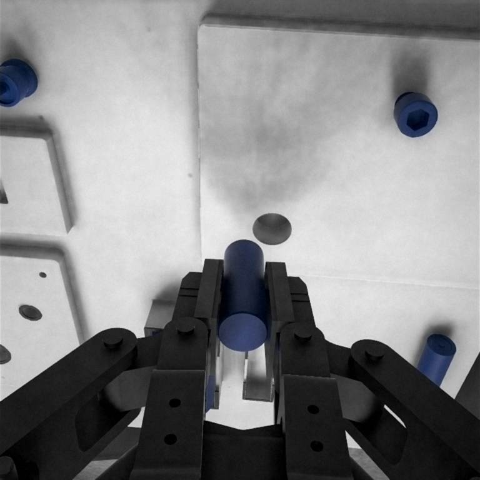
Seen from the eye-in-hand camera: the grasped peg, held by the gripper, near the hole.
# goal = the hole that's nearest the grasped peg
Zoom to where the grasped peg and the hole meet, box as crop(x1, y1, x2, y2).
crop(110, 180, 350, 420)
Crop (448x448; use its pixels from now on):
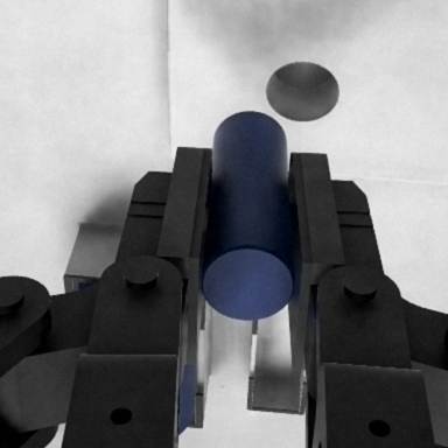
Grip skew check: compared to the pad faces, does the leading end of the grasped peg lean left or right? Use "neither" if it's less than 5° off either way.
neither
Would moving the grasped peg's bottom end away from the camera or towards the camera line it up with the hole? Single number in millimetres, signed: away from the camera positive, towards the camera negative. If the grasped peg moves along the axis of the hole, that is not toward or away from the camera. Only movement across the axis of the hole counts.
-2.9
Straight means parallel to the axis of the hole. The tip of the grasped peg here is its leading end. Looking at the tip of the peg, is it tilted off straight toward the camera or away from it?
Away
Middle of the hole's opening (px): [302, 92]
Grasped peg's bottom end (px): [249, 142]
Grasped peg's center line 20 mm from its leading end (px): [249, 192]
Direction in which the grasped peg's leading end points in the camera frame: [0.01, -0.46, 0.89]
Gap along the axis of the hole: 16.4 mm
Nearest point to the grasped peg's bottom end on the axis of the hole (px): [300, 136]
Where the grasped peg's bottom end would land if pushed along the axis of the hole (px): [254, 99]
